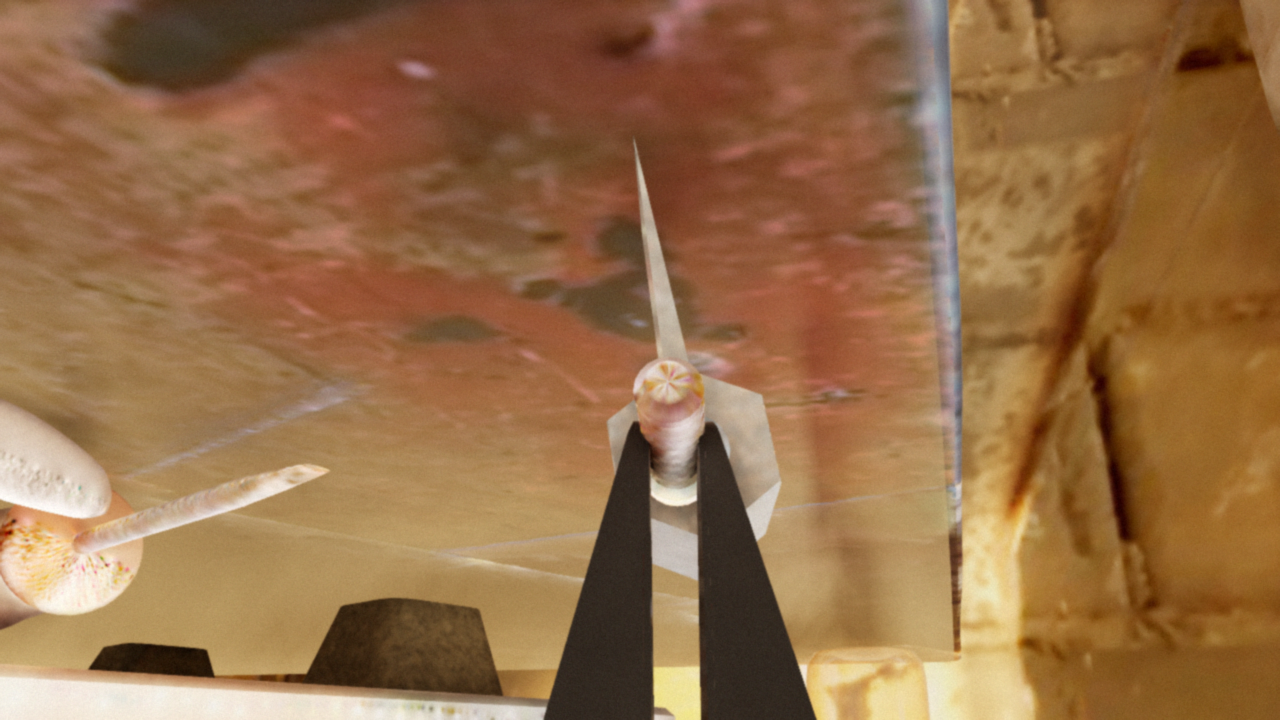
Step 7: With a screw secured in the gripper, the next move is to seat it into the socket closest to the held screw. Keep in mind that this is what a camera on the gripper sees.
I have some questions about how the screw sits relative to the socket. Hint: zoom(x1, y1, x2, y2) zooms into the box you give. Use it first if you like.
zoom(520, 350, 810, 640)
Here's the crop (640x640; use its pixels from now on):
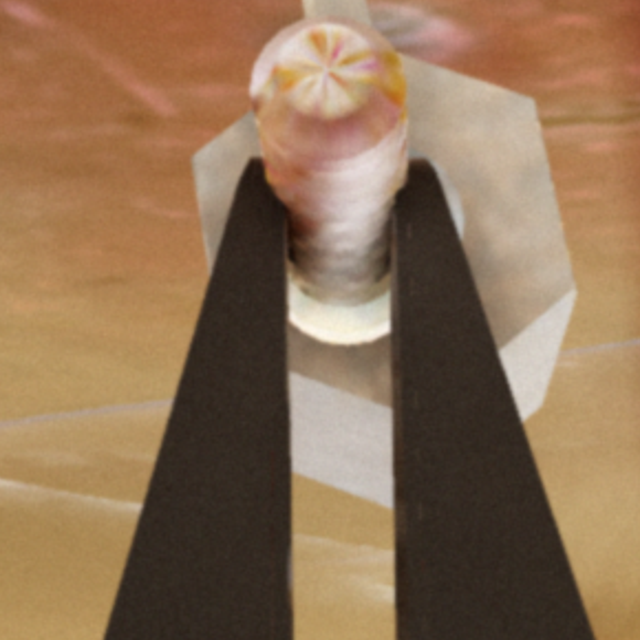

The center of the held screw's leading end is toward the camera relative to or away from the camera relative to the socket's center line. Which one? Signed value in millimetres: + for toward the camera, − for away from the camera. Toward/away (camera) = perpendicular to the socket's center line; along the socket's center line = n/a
3

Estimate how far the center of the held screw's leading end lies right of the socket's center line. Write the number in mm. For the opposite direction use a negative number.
-1

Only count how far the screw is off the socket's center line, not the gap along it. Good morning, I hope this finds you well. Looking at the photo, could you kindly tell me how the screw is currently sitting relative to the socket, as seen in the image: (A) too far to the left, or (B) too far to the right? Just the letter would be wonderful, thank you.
A

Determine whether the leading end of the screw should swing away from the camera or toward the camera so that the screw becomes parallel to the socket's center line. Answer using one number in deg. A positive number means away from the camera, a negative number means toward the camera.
1

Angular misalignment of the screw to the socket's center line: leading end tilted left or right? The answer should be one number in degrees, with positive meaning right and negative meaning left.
1
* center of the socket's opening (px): (381, 220)
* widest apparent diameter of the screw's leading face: 154 px
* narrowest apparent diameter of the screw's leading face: 148 px
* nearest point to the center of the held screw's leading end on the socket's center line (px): (381, 204)
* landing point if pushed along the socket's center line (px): (348, 290)
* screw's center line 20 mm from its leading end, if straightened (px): (340, 115)
